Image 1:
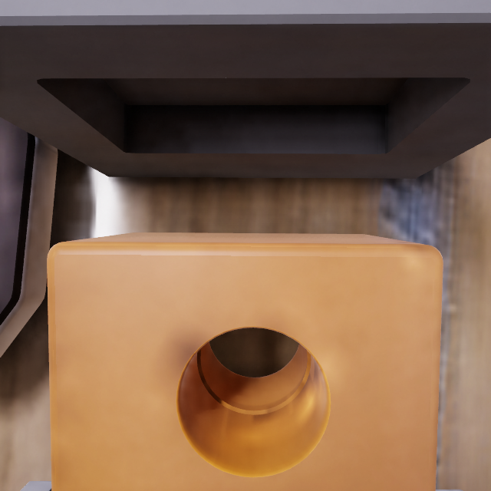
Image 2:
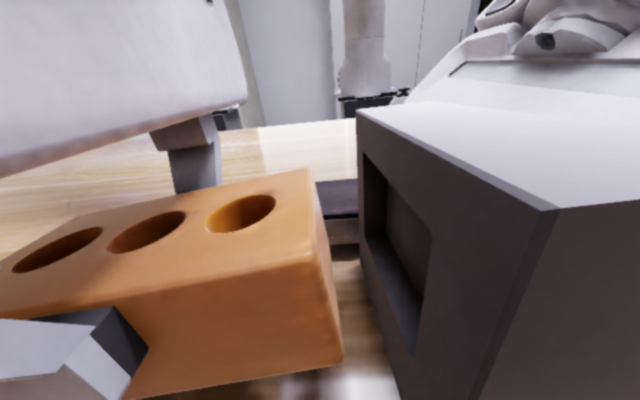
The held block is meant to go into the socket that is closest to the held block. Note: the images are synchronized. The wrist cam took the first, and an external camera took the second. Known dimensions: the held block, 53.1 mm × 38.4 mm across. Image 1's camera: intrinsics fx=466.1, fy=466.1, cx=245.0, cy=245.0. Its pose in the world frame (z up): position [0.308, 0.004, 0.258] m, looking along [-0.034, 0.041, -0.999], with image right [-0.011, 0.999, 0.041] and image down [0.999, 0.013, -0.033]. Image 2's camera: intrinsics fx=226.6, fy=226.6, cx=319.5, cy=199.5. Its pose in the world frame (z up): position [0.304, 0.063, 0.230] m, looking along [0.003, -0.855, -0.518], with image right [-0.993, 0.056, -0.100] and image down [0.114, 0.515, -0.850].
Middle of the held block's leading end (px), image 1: [246, 237]
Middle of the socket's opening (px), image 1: [252, 125]
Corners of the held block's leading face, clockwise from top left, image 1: [43, 242], [125, 232], [372, 233], [446, 245]
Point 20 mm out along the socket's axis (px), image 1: [251, 244]
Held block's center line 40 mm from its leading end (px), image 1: [244, 462]
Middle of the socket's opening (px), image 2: [382, 235]
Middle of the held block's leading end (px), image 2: [325, 245]
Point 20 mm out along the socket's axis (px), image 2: [320, 242]
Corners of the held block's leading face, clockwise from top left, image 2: [311, 165], [328, 241], [346, 364], [316, 255]
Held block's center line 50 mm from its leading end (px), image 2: [181, 273]
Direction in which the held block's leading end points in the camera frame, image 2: [0.98, -0.20, -0.05]
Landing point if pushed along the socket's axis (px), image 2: [381, 239]
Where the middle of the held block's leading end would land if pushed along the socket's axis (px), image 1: [247, 129]
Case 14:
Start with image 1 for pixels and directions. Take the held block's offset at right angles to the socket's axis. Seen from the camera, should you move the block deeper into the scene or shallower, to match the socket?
Shallower
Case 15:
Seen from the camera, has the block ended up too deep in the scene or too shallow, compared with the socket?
Too deep
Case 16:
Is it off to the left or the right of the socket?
left
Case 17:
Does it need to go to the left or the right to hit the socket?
right
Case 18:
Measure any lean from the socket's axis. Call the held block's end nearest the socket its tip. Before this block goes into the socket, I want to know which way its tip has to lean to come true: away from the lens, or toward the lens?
Away from the lens
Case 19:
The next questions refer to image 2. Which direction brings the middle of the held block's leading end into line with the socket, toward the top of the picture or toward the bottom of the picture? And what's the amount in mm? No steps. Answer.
Up, 1.1 mm
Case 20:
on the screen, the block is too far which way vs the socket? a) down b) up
a
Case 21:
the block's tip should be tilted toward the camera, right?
no
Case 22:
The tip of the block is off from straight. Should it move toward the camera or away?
away
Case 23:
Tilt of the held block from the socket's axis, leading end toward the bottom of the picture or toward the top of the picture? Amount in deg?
Up, 4°
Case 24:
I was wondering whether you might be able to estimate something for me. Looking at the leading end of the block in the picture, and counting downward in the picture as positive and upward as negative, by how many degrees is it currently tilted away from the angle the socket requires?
-4°
